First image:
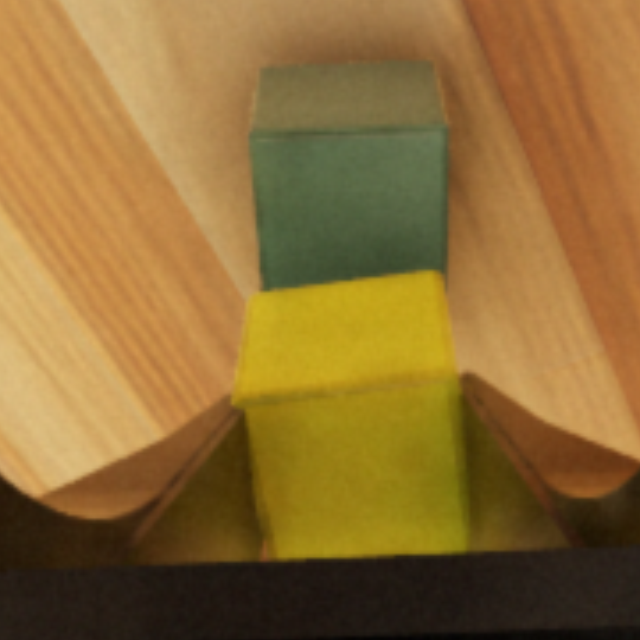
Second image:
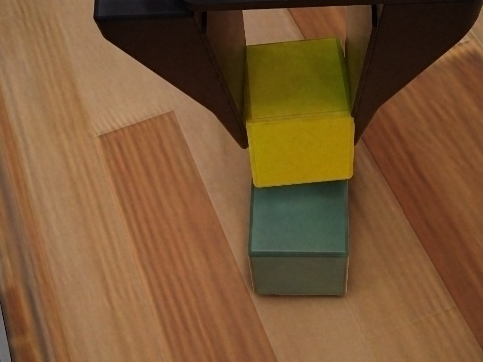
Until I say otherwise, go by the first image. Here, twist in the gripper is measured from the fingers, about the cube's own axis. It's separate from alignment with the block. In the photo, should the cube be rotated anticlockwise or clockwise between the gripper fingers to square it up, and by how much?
It should be rotated 5° clockwise between the fingers.
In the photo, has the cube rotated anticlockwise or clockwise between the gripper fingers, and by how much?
It has rotated 5° anticlockwise between the fingers.
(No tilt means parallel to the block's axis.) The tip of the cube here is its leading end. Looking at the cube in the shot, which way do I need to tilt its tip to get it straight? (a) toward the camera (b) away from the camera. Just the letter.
a
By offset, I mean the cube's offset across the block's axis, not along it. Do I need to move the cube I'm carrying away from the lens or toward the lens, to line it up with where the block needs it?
I need to move it toward the lens.
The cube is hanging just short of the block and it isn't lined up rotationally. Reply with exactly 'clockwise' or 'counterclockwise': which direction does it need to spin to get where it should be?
clockwise
